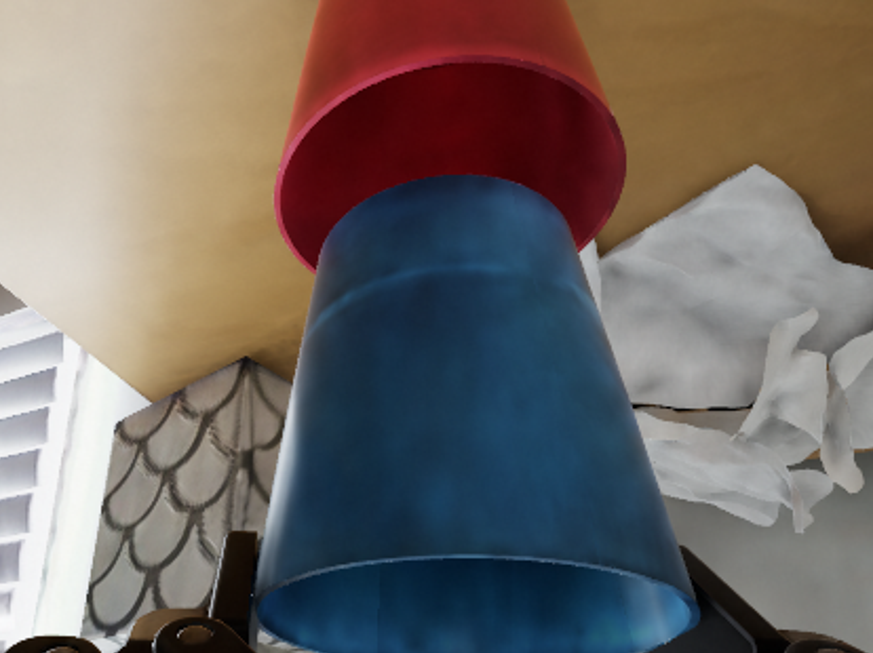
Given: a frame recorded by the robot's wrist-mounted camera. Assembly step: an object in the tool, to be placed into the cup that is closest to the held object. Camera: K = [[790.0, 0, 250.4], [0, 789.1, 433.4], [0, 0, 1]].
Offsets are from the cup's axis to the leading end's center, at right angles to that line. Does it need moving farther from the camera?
No.
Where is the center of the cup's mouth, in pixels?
(442, 204)
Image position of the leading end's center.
(441, 265)
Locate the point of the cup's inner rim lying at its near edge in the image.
(434, 64)
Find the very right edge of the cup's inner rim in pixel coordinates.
(618, 182)
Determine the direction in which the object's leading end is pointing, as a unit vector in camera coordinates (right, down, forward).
[0.07, -0.88, 0.47]
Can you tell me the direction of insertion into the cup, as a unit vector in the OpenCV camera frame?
[0.07, -0.88, 0.46]
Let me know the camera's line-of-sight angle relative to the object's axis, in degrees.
50°
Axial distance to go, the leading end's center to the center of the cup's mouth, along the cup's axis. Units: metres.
0.011 m
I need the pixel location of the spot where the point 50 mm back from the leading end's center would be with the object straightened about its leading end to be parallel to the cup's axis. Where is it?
(451, 460)
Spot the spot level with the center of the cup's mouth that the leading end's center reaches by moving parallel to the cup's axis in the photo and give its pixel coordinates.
(439, 228)
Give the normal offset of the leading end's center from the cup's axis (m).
0.008 m
